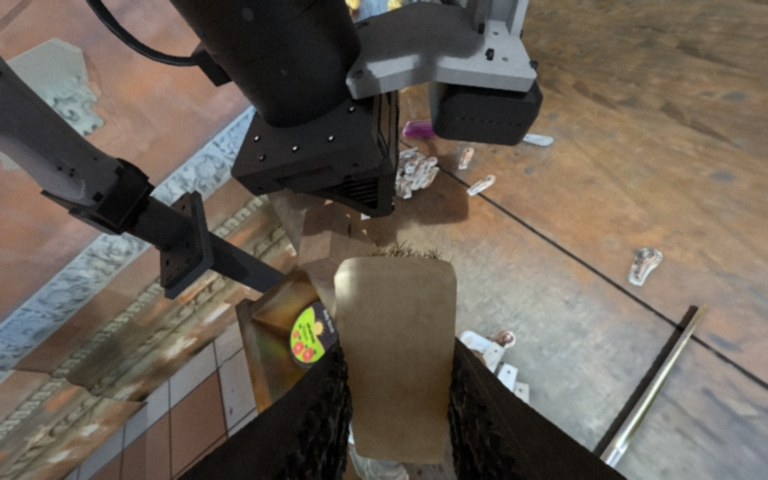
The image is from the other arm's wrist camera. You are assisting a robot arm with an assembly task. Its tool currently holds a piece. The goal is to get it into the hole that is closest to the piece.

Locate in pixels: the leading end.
(361, 215)
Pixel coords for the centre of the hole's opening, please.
(349, 230)
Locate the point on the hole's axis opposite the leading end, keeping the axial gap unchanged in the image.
(363, 226)
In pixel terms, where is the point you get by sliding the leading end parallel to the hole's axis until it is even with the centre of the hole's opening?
(347, 219)
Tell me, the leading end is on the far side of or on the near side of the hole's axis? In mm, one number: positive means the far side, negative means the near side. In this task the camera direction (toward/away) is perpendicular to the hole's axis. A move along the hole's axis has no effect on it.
3
